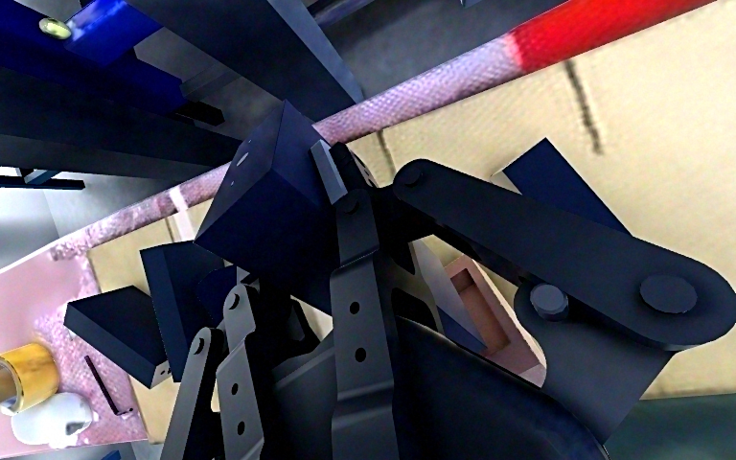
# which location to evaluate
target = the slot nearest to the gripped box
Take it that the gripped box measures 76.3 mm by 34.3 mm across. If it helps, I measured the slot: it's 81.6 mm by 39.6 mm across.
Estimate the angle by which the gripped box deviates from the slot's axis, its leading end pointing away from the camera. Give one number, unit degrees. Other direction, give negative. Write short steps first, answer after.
Leading end at (438, 308)
50 mm back along its center line: (399, 276)
If it were straight, that would be at (393, 264)
The difference has a component of 10.6 px towards the camera
At about 0.82 px/mm, that's 10.6 / 0.82 = 12.9 mm
Its tail end leans asin(12.9 / 50) = 15° that way, so its leading end points away from the camera
Answer: 15
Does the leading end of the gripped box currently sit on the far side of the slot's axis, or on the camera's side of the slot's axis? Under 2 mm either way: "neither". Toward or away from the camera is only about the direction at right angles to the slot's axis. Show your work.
Leading end at (438, 308), slot at (462, 312)
Gap along the axis ≈ 26.6 mm
Pushed straight in, it lands at (459, 329)
Its miss has a component of 9.8 px towards the camera
Scale that way ≈ 1.04 px/mm
Offset = 9.8 / 1.04 = 9.4 mm
Answer: camera's side
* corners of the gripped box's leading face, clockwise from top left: (403, 280), (438, 257), (488, 348), (438, 374)
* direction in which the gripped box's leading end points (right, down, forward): [0.61, 0.55, 0.57]
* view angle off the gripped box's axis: 34 degrees
